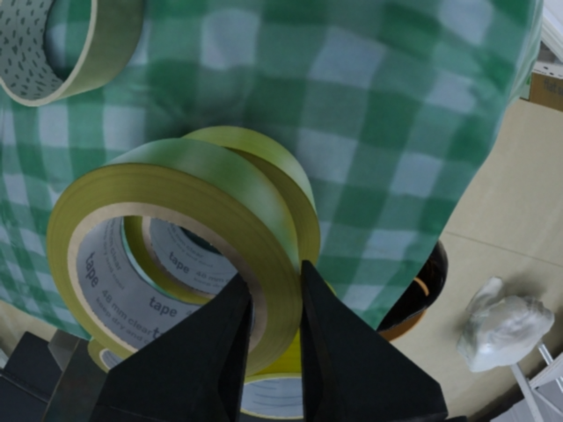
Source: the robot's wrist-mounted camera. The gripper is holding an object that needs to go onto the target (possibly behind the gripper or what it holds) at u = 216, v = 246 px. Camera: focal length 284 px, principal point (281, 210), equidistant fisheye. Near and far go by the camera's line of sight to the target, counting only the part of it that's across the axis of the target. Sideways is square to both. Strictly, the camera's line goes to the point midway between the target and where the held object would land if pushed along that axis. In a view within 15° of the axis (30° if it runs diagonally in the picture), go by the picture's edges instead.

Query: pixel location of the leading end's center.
(187, 247)
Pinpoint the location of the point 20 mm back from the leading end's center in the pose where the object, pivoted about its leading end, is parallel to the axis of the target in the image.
(176, 273)
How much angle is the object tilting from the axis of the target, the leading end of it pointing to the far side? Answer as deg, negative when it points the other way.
5
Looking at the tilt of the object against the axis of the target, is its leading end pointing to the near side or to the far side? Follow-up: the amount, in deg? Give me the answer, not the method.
5° to the far side
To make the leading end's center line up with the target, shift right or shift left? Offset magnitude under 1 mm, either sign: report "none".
right
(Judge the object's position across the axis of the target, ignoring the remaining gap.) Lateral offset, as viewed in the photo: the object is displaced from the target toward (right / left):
Left
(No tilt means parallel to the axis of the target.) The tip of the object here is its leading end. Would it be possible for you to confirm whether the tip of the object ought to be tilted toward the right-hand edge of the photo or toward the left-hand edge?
It ought to be tilted toward the left-hand edge.
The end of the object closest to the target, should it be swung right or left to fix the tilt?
It should be swung left.
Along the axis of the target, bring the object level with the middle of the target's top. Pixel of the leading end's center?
(192, 236)
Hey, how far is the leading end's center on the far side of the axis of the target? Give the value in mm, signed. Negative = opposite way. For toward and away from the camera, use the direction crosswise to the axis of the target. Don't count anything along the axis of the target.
-0.3
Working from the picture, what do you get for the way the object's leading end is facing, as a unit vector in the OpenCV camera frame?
[0.00, -0.41, 0.91]
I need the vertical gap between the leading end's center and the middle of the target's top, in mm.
9.3
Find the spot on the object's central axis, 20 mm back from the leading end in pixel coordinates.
(175, 270)
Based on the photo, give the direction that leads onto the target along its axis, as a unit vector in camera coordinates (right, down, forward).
[0.00, -0.50, 0.86]
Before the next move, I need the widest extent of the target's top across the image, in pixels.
202
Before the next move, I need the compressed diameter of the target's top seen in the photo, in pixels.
161
